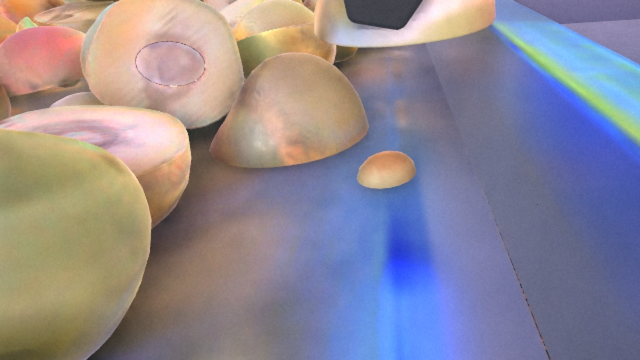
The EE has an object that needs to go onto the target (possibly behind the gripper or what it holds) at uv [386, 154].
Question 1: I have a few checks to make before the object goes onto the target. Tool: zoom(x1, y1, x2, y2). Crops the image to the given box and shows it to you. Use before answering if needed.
zoom(280, 0, 550, 270)
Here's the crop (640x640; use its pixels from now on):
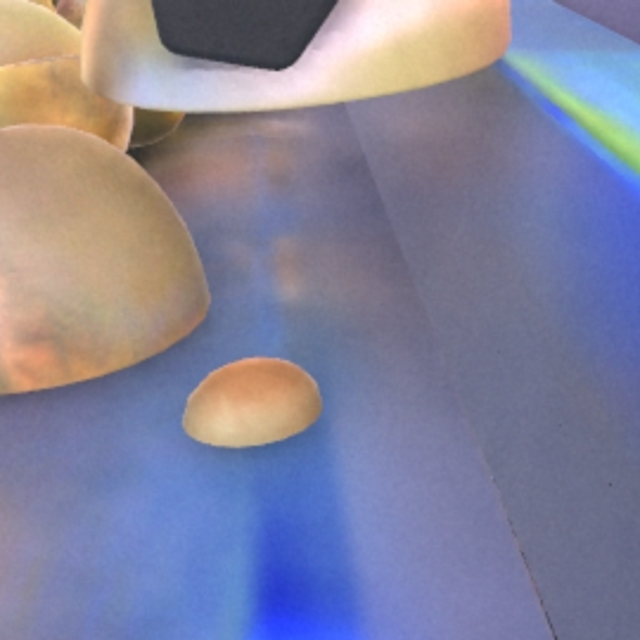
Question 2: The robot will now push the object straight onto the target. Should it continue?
No. Shift the object 3.5 mm left and 5.7 mm towards the camera. Then guide it straight on.
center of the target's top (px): [253, 367]
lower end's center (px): [282, 57]
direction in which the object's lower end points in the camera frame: [0.12, 0.83, 0.54]
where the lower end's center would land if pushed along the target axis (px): [276, 350]
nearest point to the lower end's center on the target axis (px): [255, 67]
